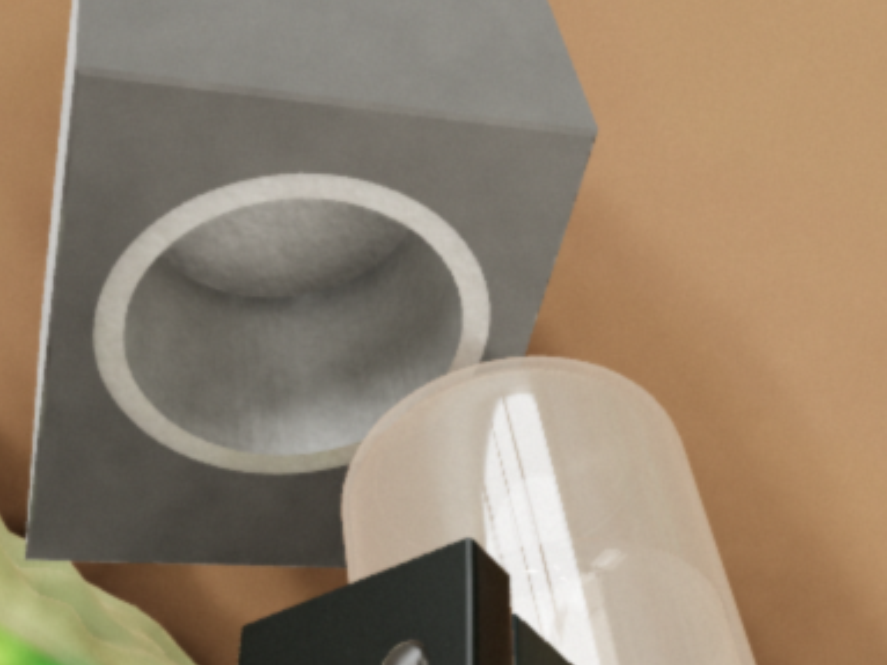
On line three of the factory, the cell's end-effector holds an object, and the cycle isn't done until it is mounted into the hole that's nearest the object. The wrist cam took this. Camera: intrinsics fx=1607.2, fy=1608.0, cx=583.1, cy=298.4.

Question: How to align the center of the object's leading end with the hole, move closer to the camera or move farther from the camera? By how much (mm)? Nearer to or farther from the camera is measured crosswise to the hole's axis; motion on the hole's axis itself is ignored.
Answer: 5 mm farther
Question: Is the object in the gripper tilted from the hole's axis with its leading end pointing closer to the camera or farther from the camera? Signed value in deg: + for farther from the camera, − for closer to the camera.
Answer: -0.7
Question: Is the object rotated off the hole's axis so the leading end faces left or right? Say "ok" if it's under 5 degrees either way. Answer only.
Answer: ok
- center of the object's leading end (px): x=510, y=466
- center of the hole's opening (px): x=297, y=334
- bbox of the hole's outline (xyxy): [124, 198, 462, 454]
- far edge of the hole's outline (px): x=324, y=451
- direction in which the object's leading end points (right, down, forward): [-0.19, -0.64, 0.74]
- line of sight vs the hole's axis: 40.5 degrees
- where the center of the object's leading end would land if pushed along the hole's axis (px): x=462, y=271
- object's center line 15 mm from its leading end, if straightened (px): x=538, y=581
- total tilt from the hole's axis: 1.3 degrees
